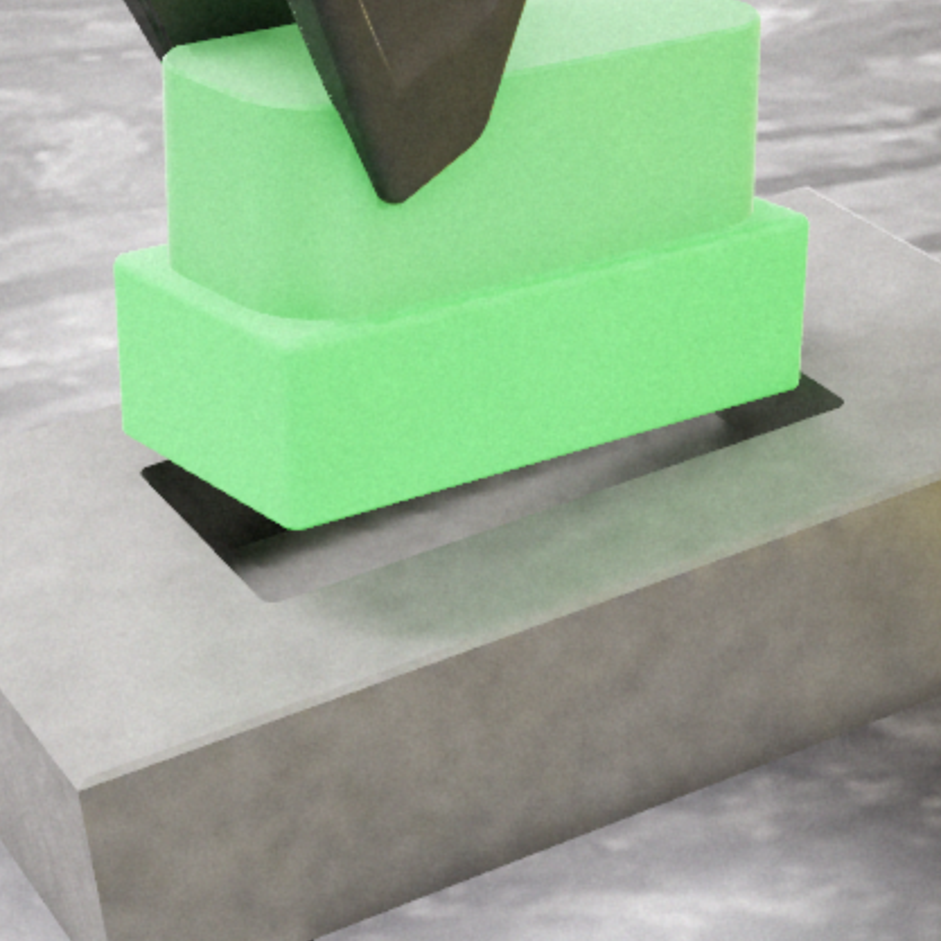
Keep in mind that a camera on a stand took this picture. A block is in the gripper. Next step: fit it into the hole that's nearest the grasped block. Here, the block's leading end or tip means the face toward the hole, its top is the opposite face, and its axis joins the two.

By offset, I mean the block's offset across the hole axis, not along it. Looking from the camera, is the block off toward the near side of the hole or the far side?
Near side
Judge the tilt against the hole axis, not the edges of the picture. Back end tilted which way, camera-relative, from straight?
Away from the camera.
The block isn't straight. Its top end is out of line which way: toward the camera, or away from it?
away
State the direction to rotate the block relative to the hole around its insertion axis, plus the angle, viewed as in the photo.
clockwise, 10°
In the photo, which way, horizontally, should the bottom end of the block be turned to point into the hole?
Right
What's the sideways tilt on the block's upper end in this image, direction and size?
Right, 6°
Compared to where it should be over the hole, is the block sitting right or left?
left
